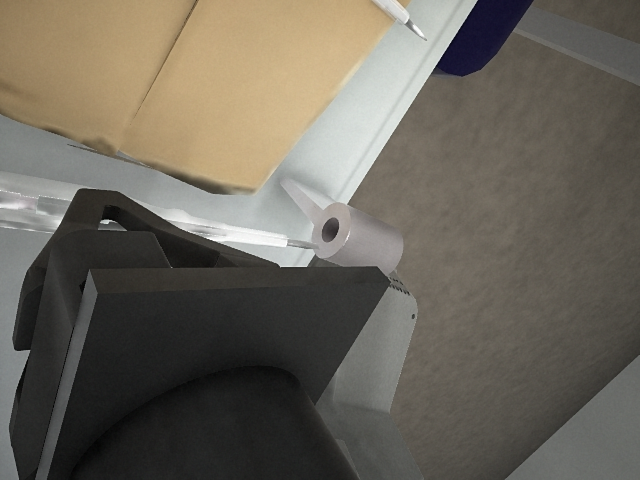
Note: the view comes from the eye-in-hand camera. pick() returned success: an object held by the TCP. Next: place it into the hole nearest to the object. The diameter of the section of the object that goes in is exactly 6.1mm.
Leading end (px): (317,246)
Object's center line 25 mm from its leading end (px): (266,239)
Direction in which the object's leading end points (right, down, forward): [0.86, 0.13, 0.49]
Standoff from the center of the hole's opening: 4.5 mm
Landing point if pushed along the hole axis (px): (325,249)
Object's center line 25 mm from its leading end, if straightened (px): (272,229)
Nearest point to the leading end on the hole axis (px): (322,226)

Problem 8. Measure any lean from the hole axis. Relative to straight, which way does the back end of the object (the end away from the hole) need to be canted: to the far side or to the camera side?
Camera side

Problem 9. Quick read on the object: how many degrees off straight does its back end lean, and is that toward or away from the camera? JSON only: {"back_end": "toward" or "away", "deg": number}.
{"back_end": "away", "deg": 5}

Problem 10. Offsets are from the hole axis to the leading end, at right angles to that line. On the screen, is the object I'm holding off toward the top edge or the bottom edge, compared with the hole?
bottom

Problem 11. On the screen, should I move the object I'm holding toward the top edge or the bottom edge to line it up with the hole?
top
